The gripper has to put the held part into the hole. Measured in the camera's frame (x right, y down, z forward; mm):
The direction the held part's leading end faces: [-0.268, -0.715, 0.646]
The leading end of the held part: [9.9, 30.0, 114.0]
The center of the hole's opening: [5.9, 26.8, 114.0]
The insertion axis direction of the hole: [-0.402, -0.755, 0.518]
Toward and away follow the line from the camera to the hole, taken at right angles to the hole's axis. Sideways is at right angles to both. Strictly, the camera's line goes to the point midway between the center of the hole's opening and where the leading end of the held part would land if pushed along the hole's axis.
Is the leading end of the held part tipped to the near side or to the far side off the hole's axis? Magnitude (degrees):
Far side, 9°

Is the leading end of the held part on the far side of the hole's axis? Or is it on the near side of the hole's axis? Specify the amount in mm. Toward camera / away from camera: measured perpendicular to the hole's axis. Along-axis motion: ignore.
Far side, 2.4 mm

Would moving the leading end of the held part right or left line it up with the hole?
Left

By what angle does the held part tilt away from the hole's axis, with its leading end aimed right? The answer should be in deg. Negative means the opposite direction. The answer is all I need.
6
